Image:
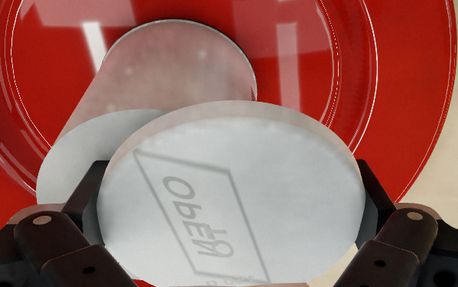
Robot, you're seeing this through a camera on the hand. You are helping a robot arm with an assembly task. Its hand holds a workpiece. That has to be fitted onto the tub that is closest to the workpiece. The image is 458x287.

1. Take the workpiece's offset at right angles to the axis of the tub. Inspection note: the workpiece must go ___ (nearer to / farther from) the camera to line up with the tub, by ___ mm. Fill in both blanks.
Farther from, 12.2 mm
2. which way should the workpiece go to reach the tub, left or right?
left
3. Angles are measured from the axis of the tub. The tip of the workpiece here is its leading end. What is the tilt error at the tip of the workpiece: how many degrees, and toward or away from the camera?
7° toward the camera
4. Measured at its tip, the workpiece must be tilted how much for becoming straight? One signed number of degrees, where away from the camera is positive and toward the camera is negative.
+7°
